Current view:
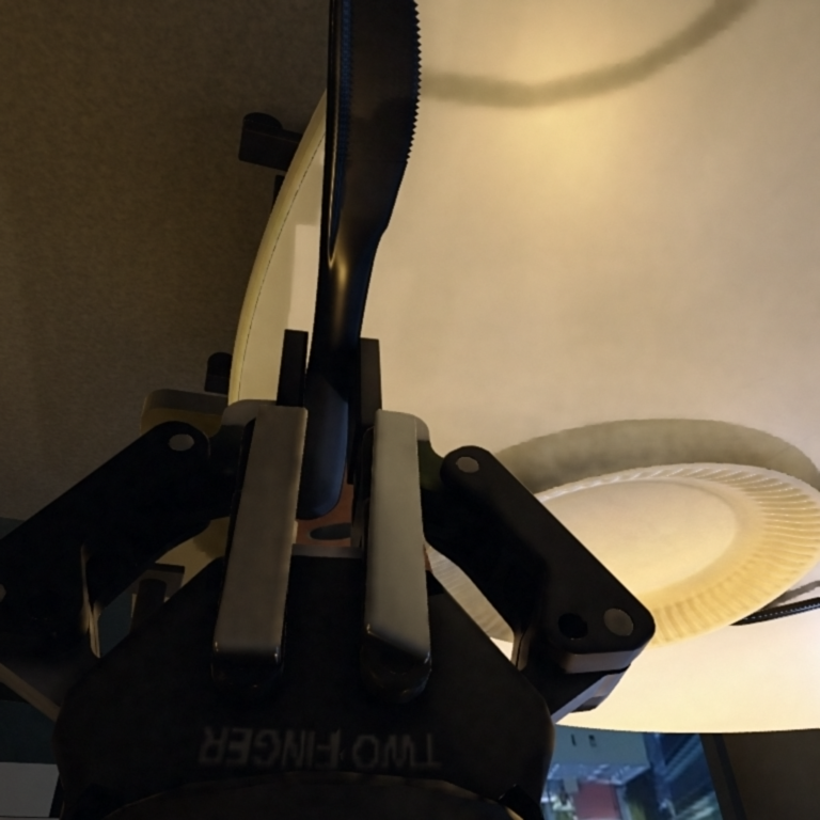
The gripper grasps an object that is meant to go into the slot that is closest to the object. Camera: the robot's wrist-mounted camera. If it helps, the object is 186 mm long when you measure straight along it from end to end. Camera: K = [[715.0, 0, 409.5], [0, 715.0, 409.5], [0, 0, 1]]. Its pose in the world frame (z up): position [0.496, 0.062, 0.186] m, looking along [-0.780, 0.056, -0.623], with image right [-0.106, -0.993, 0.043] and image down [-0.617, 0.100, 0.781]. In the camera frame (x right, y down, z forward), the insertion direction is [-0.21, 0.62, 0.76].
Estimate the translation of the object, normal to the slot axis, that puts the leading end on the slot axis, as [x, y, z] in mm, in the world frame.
[-3.9, -12.1, -5.1]
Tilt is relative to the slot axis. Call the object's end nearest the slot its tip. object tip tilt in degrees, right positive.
2
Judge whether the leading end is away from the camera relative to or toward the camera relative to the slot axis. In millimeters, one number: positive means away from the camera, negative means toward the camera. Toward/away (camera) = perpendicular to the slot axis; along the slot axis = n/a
-7.2
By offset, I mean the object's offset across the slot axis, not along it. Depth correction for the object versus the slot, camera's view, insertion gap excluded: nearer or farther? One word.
farther
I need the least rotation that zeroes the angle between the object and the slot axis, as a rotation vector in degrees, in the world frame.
[-2, -5, -2]
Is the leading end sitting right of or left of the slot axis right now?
Left
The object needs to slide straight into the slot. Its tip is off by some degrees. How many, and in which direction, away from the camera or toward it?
5 degrees, toward the camera.
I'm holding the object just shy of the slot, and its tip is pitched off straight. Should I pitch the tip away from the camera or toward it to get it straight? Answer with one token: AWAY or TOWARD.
AWAY
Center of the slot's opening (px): [339, 531]
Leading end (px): [309, 517]
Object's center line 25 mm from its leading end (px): [315, 472]
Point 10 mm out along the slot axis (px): [343, 518]
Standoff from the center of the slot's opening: 17.4 mm
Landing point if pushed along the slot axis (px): [305, 541]
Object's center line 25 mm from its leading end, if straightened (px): [317, 478]
